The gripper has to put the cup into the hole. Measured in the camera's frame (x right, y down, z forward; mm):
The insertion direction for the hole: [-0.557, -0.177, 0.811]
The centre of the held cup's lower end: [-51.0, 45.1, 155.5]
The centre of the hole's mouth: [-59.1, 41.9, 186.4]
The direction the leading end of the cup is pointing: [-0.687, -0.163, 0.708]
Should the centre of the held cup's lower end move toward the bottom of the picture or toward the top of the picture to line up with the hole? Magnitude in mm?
down, 3.5 mm

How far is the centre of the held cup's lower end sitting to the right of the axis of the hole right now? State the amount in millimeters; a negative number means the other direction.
-10.4

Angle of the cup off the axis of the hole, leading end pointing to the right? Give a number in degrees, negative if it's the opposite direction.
-10
